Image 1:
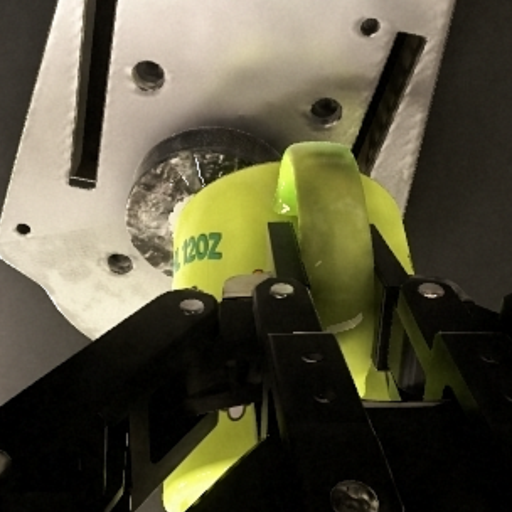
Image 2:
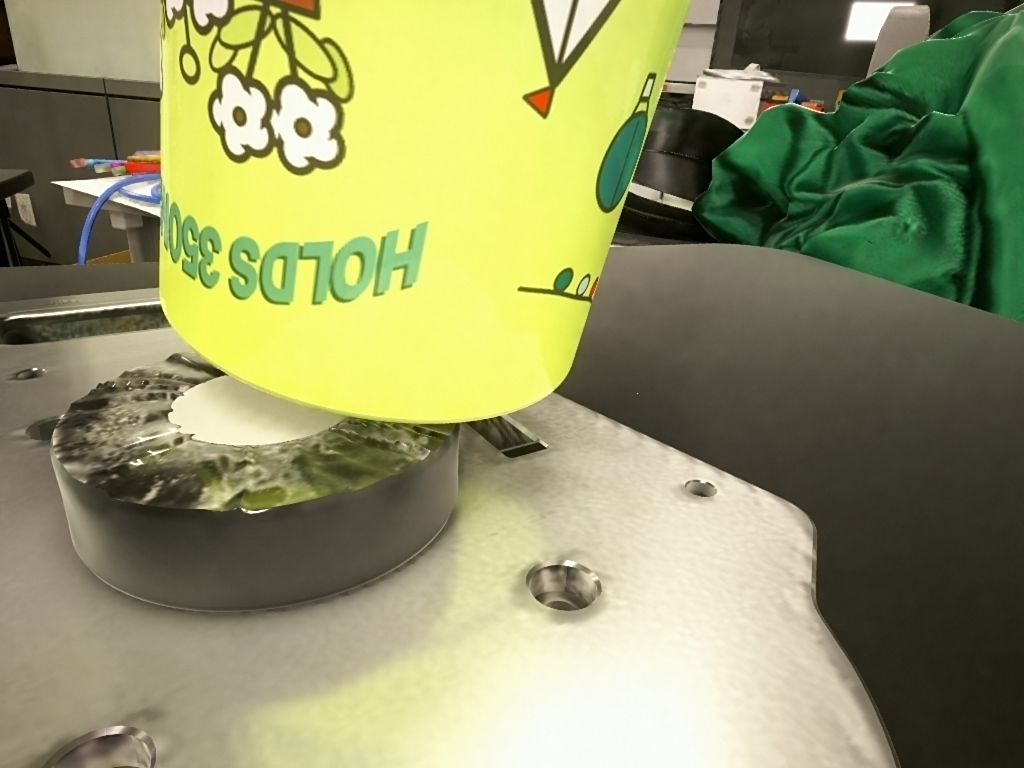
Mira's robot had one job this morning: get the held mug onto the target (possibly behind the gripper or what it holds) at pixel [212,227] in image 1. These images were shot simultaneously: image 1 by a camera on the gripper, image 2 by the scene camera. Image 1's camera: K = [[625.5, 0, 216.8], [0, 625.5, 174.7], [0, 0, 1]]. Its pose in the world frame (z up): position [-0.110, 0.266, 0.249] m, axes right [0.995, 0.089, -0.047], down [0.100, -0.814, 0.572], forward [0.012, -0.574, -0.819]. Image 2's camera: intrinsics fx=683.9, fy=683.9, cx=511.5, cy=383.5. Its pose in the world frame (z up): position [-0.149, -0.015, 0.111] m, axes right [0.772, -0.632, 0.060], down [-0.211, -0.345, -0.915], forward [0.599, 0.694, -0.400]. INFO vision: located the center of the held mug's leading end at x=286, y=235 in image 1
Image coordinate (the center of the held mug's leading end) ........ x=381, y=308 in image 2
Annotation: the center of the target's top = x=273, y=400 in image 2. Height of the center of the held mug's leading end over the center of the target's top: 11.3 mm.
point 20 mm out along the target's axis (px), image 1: x=209, y=261
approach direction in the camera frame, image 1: [0.05, -0.57, 0.82]
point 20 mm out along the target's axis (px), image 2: x=264, y=298
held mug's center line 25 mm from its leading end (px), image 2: x=400, y=197
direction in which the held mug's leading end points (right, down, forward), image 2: [-0.25, 0.83, 0.50]
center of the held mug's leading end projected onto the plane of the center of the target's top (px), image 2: x=382, y=357
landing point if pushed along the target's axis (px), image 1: x=285, y=217
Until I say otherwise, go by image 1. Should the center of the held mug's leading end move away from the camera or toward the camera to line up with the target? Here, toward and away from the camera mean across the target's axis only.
away
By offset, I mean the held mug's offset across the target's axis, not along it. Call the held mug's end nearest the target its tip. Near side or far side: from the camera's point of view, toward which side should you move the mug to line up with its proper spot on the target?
Far side
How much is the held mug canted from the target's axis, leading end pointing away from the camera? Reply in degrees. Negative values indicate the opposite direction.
-13
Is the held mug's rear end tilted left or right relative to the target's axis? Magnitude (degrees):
3° right
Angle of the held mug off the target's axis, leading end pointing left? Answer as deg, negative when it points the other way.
3
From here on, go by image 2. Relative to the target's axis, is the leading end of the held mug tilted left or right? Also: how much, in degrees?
9° left
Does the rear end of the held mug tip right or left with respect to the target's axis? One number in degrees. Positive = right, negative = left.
9
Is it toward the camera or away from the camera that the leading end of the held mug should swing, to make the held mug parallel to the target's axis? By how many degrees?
10° toward
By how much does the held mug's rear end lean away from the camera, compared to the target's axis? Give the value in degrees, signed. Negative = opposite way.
-10
